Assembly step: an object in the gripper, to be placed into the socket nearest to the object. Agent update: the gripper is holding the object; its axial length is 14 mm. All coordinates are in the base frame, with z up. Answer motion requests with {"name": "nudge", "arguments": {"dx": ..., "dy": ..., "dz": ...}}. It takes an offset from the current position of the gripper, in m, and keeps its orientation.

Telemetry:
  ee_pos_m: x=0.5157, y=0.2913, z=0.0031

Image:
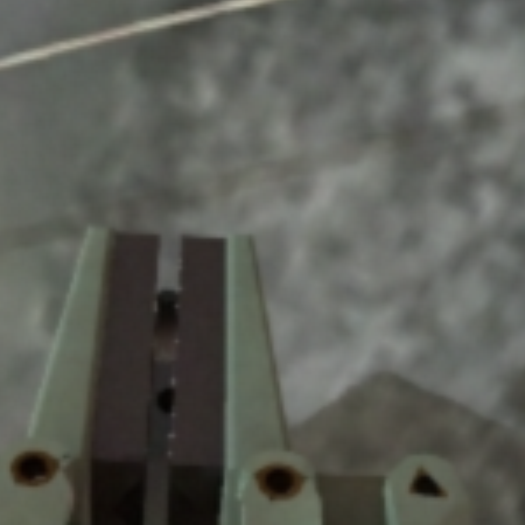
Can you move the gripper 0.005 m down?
{"name": "nudge", "arguments": {"dx": 0.0000, "dy": 0.0000, "dz": -0.0050}}
